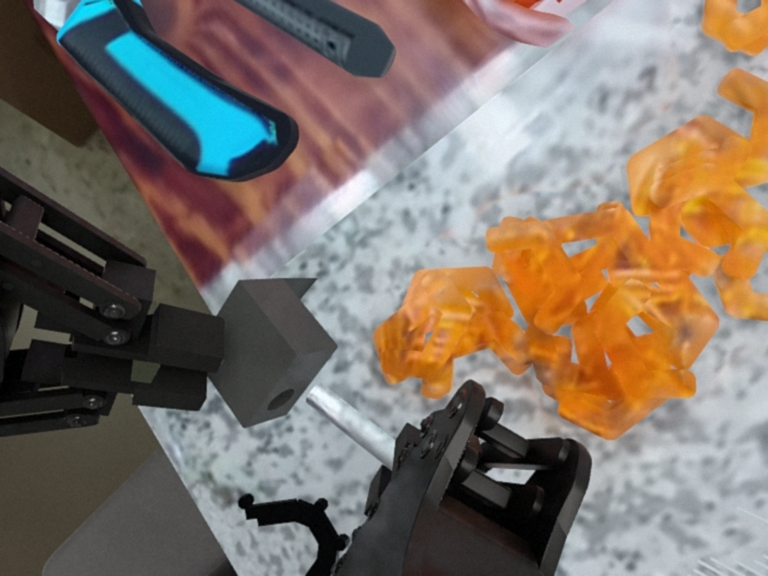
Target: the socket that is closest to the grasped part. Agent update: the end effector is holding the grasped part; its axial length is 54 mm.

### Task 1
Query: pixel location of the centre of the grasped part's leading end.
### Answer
[314, 392]

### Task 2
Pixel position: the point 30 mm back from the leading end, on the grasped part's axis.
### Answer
[387, 450]

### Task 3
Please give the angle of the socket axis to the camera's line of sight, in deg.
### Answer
70°

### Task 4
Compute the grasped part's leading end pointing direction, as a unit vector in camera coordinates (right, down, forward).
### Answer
[-0.78, -0.53, 0.32]

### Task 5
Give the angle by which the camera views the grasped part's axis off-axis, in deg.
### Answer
72°

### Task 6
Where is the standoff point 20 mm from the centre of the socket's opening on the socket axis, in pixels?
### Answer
[316, 448]

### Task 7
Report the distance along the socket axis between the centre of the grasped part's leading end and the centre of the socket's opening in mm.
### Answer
5.3 mm

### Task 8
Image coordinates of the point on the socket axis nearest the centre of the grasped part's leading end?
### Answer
[290, 412]

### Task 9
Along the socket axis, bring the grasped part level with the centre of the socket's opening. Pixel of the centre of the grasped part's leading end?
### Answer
[304, 380]

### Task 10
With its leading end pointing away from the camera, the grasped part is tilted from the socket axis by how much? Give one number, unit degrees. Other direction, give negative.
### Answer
0

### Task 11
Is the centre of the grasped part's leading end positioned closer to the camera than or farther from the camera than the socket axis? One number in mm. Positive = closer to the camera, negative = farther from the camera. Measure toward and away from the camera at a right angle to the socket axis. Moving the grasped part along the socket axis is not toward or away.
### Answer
0.5

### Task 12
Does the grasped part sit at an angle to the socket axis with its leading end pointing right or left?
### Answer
left
